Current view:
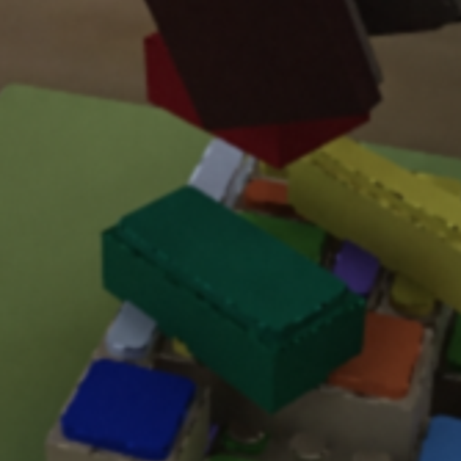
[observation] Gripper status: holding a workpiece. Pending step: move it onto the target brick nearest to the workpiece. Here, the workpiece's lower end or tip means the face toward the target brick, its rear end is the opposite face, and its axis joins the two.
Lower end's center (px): (255, 111)
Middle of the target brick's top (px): (228, 251)
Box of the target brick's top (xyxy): [111, 181, 356, 334]
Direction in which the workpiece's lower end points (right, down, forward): [0.12, 0.86, 0.49]
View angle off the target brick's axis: 53 degrees
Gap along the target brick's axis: 13.7 mm
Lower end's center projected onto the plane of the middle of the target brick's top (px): (252, 198)
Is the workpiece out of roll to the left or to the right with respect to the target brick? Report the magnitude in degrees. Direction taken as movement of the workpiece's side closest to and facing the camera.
0 degrees
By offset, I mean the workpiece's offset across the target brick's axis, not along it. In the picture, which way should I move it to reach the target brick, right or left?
left
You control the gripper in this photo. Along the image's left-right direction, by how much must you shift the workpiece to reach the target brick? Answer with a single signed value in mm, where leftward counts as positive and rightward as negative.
+2.8 mm
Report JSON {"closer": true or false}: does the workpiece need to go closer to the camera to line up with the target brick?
{"closer": true}
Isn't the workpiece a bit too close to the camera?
No
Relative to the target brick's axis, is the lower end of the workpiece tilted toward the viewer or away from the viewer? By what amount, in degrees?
Toward, 1 degree
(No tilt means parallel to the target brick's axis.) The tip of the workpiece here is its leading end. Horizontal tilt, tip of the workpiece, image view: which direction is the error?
Right
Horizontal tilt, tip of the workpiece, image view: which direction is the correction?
Left
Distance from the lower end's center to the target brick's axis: 12.3 mm
